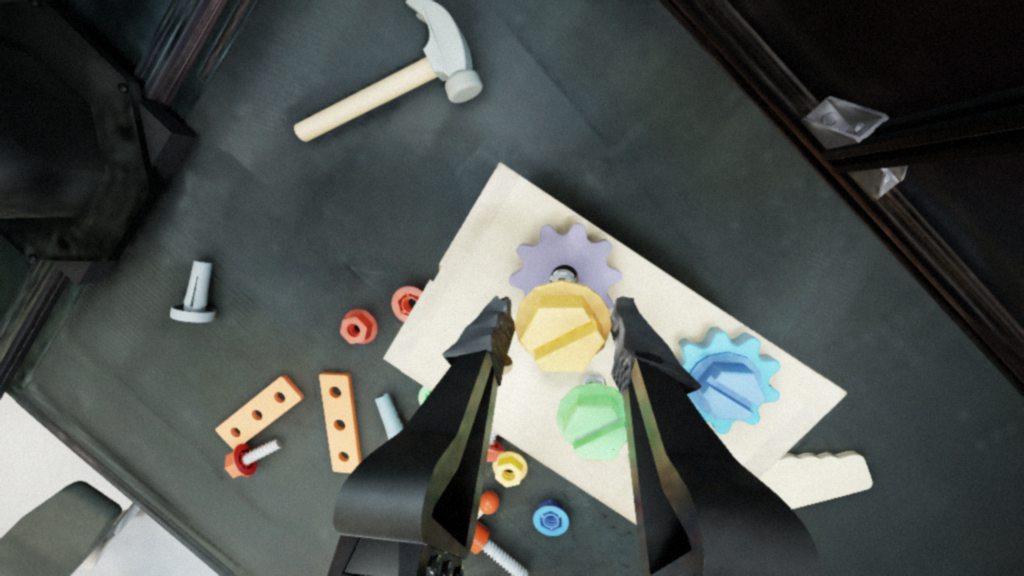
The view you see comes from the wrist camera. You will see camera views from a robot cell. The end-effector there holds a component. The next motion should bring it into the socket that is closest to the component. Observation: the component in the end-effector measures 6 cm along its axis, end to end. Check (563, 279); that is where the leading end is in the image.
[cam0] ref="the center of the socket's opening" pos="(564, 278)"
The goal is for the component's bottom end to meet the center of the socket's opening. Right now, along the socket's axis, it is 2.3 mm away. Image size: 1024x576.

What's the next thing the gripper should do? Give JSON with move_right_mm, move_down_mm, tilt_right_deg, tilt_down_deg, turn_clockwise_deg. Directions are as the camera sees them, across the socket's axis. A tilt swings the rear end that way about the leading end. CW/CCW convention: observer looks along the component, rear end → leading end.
{"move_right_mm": 0.3, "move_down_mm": 0.0, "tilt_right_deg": 1, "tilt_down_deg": -9, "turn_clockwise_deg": 0}
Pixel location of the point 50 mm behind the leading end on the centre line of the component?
(563, 329)
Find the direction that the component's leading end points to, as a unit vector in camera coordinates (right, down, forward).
[0.14, -0.37, 0.92]
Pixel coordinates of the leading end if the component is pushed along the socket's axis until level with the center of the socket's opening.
(563, 278)
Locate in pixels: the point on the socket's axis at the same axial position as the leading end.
(564, 279)
